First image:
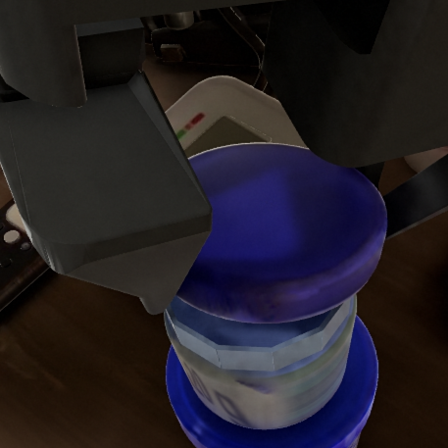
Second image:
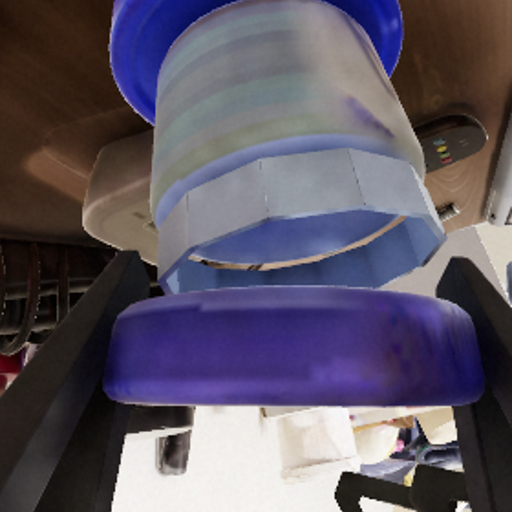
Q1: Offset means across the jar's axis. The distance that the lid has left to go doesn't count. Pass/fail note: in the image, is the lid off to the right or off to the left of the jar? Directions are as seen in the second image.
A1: Off to the left

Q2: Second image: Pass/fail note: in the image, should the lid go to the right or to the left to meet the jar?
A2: To the right

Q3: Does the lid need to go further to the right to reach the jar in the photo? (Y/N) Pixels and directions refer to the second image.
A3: Y

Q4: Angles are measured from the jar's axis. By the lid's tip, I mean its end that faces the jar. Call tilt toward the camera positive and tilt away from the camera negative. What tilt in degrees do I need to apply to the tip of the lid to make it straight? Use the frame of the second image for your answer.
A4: -6°

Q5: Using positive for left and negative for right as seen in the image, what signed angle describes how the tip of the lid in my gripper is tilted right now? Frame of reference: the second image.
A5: -10°
